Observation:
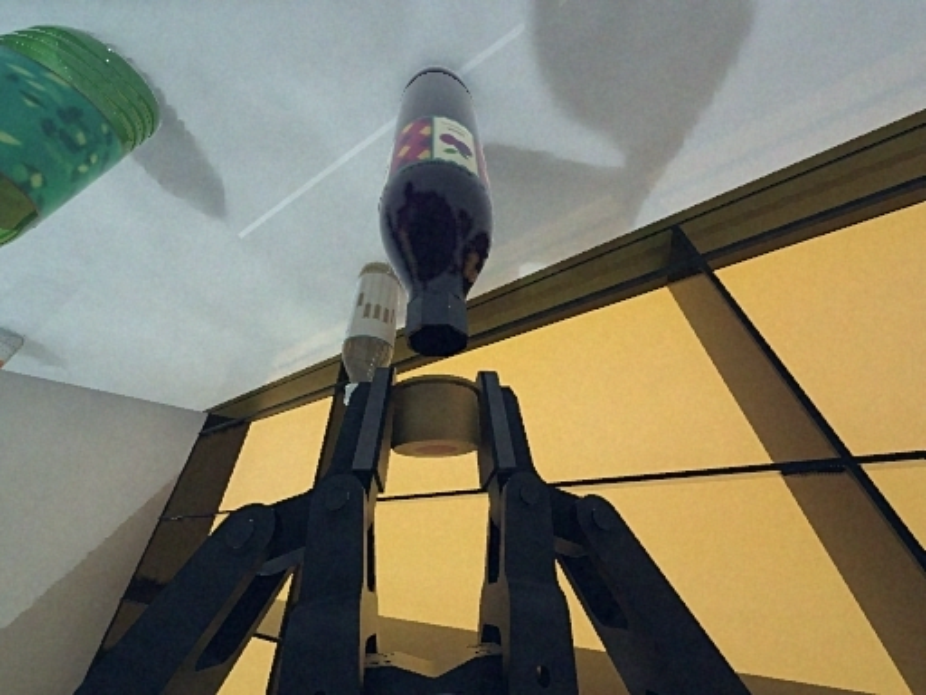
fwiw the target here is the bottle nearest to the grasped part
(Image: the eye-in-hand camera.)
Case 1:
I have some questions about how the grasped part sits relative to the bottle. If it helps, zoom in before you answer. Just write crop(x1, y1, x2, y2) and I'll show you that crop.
crop(330, 290, 520, 480)
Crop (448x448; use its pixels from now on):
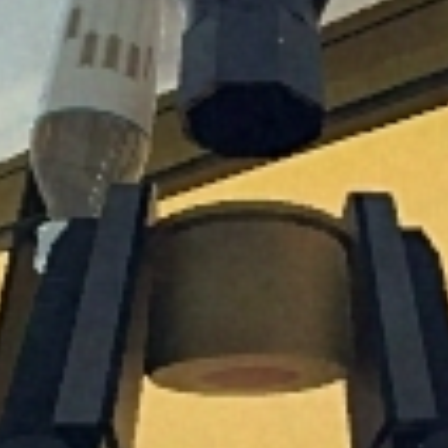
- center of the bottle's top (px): (252, 125)
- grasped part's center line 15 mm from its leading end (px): (250, 342)
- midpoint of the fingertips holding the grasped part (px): (250, 251)
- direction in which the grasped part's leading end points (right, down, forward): [-0.04, -0.85, 0.53]
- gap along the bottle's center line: 20 mm
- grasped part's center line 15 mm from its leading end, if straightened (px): (250, 342)
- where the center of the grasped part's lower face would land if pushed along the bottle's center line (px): (252, 136)
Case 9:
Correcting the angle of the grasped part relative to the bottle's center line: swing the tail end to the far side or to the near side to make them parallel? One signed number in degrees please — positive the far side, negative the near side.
0.0
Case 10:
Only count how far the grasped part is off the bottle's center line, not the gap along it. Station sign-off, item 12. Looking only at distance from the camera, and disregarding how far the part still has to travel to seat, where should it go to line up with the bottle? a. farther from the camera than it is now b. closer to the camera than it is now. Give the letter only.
b
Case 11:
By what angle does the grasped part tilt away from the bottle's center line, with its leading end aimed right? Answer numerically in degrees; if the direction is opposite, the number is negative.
-0.2
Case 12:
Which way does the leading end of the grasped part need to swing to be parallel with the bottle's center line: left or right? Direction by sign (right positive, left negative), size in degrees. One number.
0.2
